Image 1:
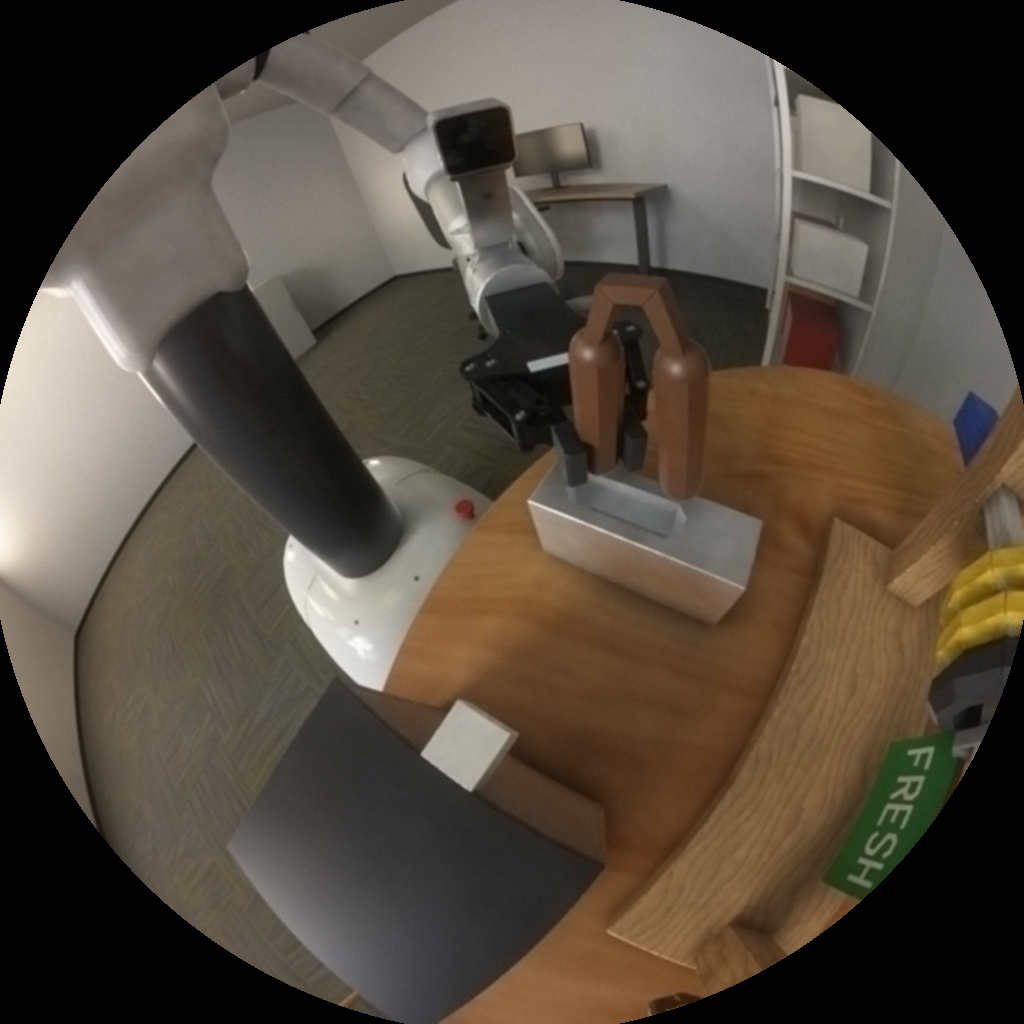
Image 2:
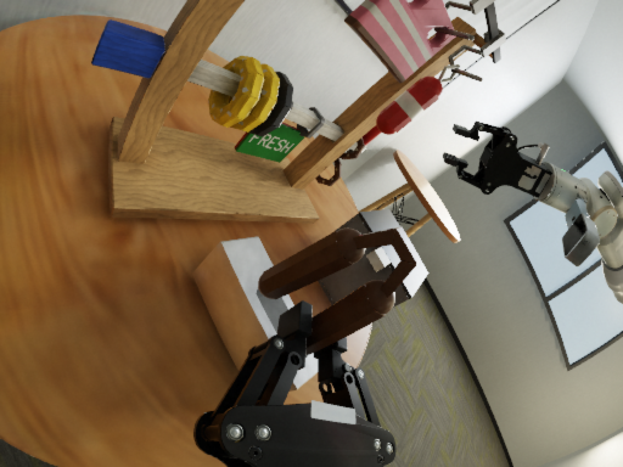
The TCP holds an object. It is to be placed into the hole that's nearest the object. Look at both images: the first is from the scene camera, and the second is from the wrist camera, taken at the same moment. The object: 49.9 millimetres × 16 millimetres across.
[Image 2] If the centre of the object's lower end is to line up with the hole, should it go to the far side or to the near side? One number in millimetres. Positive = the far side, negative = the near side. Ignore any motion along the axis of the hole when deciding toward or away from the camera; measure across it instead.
8
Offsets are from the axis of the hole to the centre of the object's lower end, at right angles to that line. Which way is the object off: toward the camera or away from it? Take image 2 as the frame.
Toward the camera, 8 mm.
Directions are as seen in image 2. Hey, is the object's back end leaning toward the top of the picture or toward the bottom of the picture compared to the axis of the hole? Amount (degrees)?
1° down
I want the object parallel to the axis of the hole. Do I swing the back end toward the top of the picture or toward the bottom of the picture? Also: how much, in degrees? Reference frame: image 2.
1° up
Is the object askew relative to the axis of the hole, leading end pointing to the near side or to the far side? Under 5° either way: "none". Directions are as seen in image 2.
none
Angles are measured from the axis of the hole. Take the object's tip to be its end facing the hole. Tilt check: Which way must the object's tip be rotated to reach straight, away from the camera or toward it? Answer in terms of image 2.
The tip must be rotated 2° away from the camera.
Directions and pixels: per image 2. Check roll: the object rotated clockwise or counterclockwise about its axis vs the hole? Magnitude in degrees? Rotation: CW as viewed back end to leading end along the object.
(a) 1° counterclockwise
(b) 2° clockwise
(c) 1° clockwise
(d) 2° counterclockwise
d
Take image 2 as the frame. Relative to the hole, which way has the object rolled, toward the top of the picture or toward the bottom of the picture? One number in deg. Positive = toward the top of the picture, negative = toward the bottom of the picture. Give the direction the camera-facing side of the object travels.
-2
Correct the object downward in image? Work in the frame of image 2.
Yes
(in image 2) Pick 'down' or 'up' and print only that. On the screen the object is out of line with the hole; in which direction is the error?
up
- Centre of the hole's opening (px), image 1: (624, 502)
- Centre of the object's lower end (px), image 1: (639, 480)
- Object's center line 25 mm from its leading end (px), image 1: (639, 436)
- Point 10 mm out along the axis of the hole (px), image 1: (625, 487)
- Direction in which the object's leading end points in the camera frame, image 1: [0.26, 0.55, 0.79]
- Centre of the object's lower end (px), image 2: (278, 317)
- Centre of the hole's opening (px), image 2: (282, 321)
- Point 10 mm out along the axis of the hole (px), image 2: (293, 315)
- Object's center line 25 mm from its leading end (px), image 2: (310, 300)
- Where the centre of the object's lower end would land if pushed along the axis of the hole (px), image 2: (271, 321)
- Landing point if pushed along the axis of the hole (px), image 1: (638, 491)
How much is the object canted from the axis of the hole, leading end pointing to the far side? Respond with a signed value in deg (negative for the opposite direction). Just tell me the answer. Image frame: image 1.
1
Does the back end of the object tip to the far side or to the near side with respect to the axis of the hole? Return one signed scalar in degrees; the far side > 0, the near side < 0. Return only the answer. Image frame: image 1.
-1
